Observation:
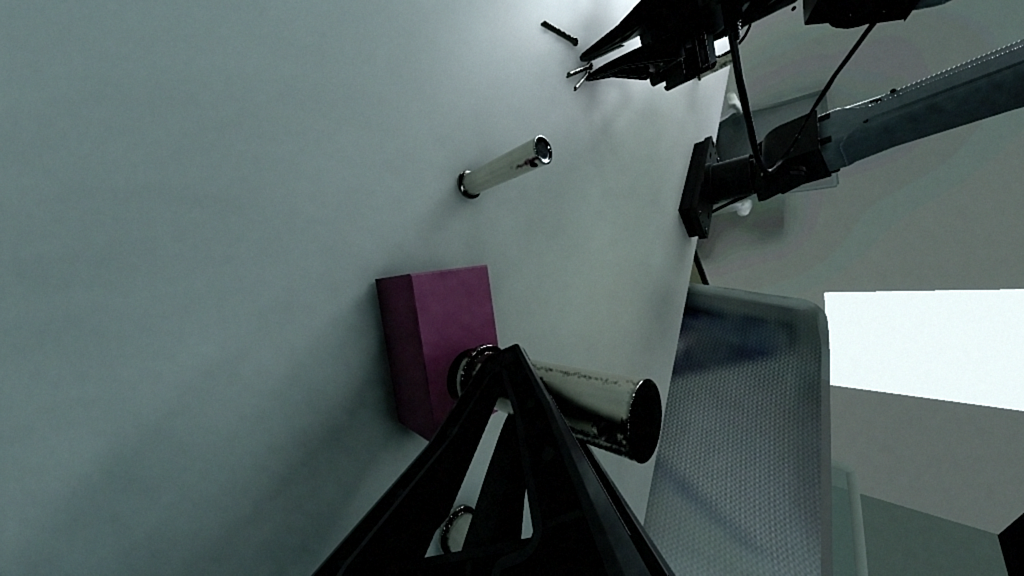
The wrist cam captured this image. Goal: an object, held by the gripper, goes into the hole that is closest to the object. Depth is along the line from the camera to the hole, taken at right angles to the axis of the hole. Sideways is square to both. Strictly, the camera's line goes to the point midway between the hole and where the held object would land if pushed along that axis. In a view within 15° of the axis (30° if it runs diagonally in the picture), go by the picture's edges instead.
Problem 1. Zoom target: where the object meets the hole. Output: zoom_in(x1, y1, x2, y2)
zoom_in(330, 230, 670, 570)
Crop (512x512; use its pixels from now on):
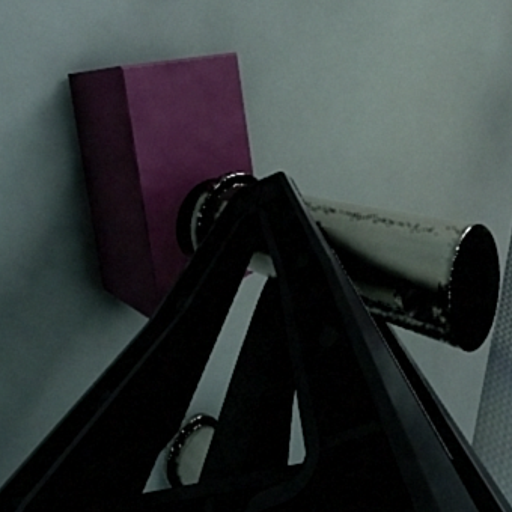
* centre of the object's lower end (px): (230, 220)
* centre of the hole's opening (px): (212, 220)
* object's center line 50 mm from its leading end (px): (398, 265)
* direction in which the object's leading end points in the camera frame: [-0.69, 0.04, 0.72]
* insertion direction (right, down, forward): [-0.70, 0.04, 0.72]
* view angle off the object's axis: 40°
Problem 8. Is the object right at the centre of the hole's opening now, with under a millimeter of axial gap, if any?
no
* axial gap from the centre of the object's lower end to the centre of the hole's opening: 23.3 mm
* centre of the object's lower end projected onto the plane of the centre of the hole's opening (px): (181, 207)
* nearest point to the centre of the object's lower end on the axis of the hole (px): (262, 235)
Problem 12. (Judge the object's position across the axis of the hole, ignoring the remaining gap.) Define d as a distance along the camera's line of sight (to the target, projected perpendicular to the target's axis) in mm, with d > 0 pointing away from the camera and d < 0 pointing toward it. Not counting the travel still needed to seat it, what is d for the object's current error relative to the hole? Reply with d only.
-12.7
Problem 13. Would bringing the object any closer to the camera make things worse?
Yes
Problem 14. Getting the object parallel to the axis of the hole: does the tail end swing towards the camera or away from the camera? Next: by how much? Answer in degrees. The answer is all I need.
0°
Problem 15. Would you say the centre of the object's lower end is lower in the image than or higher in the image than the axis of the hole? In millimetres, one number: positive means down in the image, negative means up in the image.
-1.4
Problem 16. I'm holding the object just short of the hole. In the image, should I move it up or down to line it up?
down
